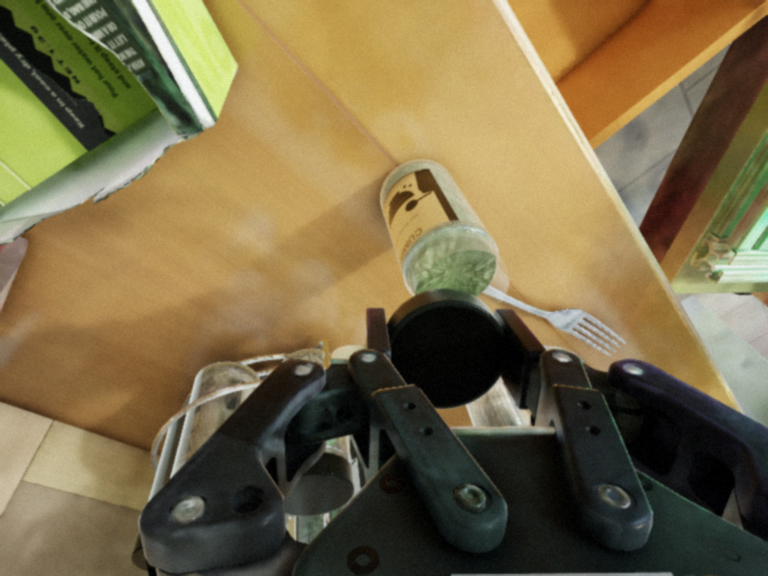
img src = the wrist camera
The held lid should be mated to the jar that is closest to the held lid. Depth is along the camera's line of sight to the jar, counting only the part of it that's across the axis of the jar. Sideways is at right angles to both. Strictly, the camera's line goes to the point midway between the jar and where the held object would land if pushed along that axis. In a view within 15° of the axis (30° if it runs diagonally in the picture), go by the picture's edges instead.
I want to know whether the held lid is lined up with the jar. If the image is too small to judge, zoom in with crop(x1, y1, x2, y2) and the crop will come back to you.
crop(320, 180, 600, 460)
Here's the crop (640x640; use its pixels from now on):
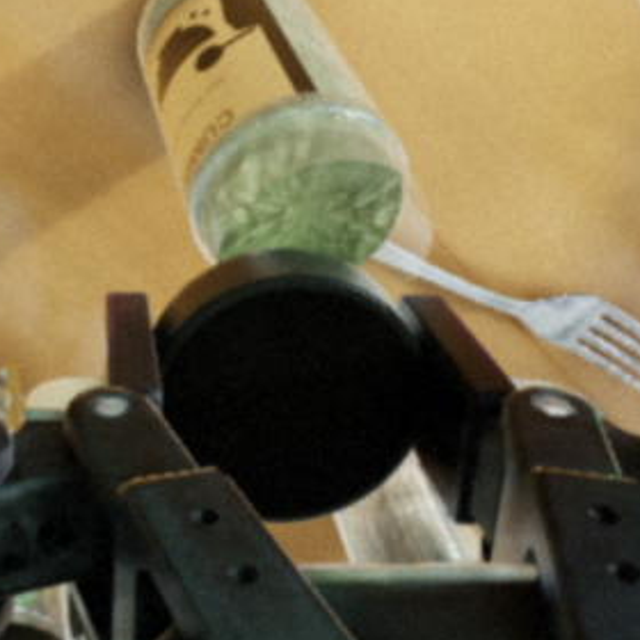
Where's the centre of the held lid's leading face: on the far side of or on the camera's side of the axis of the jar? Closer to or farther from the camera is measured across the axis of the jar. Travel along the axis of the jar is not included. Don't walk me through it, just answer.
Far side
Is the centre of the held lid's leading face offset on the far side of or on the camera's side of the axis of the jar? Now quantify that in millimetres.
Far side, 5 mm
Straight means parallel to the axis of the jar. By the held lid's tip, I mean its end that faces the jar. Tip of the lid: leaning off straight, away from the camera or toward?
Away
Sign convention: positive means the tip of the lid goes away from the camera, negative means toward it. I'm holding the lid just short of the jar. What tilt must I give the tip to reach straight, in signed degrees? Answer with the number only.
-18
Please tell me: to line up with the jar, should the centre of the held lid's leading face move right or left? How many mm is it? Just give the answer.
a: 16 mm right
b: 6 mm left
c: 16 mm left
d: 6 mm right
a
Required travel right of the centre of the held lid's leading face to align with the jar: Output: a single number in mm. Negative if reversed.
16
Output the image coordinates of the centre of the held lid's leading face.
[276, 370]
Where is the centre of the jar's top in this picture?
[306, 214]
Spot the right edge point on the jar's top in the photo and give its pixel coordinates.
[400, 176]
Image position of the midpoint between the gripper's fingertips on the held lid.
[268, 347]
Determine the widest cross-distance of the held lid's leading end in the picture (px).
267 px
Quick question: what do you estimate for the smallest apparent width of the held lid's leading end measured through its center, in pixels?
233 px
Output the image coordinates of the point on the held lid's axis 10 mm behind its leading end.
[286, 400]
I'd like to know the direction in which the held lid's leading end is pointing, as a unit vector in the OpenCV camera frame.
[-0.04, -0.36, 0.93]
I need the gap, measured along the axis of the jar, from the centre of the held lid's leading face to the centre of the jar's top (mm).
29 mm
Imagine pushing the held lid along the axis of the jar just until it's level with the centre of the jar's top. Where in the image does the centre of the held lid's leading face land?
[238, 263]
